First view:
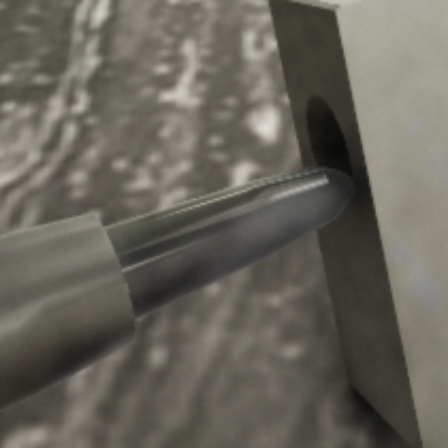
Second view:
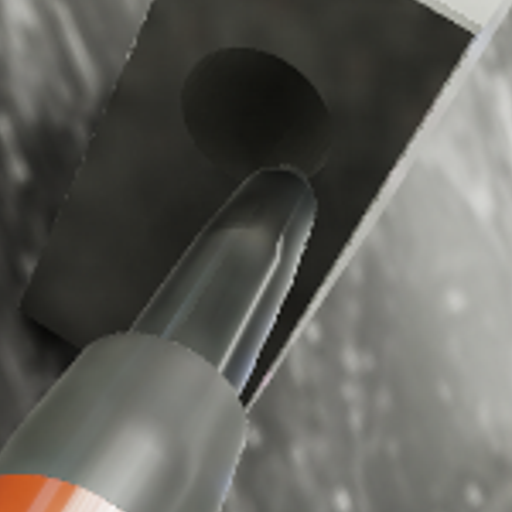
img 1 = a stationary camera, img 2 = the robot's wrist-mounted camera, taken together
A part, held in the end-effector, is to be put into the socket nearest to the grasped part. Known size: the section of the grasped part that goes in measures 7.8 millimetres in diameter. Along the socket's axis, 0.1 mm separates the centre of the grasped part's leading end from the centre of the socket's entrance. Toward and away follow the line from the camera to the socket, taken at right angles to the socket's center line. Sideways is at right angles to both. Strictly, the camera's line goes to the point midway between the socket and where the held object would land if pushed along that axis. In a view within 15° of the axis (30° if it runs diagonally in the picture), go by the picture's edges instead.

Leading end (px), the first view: (349, 182)
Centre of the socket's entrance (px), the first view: (328, 148)
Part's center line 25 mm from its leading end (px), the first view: (89, 285)
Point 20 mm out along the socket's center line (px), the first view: (126, 212)
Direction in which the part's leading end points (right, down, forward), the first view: [0.86, -0.26, 0.43]
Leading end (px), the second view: (292, 177)
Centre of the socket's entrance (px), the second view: (255, 119)
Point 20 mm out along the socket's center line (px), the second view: (120, 291)
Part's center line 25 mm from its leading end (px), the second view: (147, 425)
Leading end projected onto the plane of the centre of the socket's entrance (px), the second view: (293, 176)
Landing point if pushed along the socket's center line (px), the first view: (349, 182)

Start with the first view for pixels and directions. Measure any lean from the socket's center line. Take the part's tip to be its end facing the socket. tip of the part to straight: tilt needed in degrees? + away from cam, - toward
-3.3°

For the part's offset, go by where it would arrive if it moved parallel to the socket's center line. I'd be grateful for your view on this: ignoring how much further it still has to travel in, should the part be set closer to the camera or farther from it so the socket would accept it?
farther

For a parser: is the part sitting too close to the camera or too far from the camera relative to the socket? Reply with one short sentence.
It is too close to the camera.

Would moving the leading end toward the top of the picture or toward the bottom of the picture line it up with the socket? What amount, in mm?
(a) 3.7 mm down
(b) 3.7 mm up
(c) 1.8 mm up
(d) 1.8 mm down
b

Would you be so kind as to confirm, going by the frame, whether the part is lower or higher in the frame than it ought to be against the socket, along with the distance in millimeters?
Lower, 3.7 mm

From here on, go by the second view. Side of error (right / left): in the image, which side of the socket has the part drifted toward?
Right

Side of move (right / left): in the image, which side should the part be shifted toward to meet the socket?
Left

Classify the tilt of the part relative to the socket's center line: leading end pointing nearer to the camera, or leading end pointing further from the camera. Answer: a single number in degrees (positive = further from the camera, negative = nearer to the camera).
-1.2
